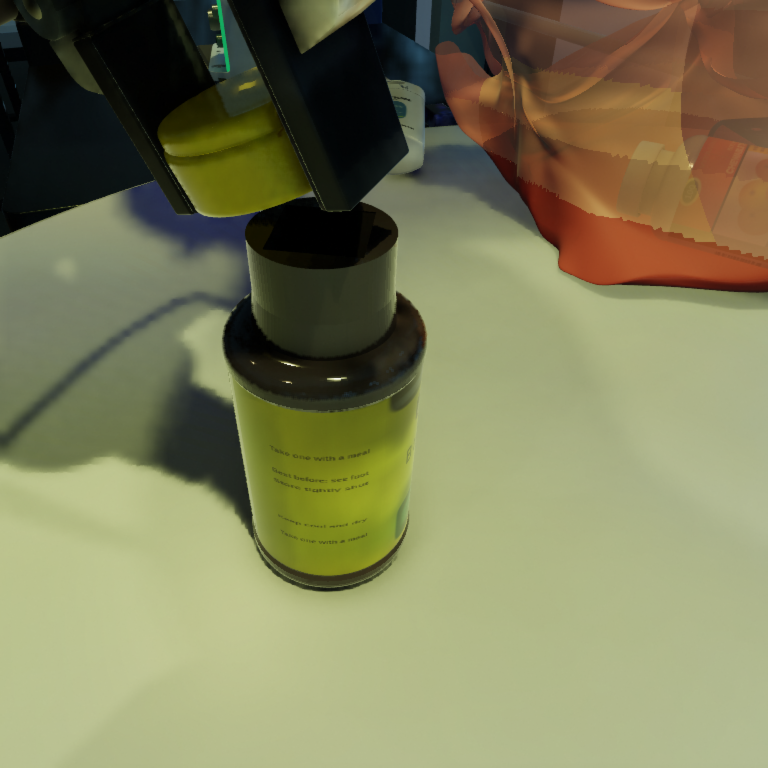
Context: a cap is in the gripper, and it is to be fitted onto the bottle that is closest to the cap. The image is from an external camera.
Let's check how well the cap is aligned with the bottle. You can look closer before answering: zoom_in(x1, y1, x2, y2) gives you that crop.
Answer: zoom_in(110, 0, 500, 390)
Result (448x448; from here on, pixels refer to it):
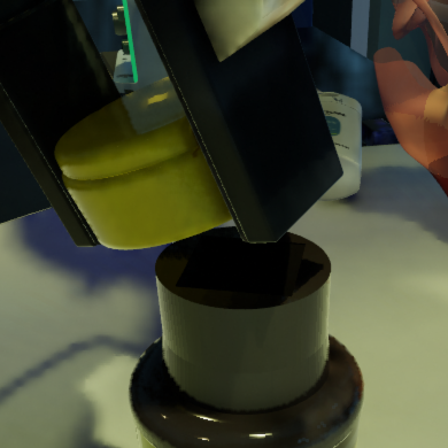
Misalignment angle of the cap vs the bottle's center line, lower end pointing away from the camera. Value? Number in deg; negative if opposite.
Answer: -3.5
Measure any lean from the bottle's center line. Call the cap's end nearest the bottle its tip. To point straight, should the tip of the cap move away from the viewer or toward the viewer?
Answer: away
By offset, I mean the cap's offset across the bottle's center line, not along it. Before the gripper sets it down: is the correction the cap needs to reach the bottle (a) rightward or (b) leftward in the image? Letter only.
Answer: a
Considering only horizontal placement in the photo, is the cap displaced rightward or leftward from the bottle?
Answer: It's displaced leftward.
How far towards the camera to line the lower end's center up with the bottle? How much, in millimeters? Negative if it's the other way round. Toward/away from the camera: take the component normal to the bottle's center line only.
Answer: +4.1
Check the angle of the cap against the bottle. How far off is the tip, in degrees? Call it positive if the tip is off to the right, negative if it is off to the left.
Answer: +19.0°
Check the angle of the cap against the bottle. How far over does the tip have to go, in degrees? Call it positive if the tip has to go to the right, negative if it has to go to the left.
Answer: -19.0°
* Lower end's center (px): (199, 191)
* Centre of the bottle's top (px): (243, 263)
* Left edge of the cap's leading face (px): (97, 229)
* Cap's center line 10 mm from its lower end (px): (175, 136)
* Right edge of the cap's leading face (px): (304, 151)
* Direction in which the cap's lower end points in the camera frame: [0.31, 0.73, 0.61]
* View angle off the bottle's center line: 63.1°
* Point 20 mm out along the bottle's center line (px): (239, 154)
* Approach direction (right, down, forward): [-0.03, 0.75, 0.66]
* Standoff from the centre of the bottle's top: 12.2 mm
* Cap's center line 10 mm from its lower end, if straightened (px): (194, 133)
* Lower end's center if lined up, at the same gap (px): (241, 199)
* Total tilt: 19.3°
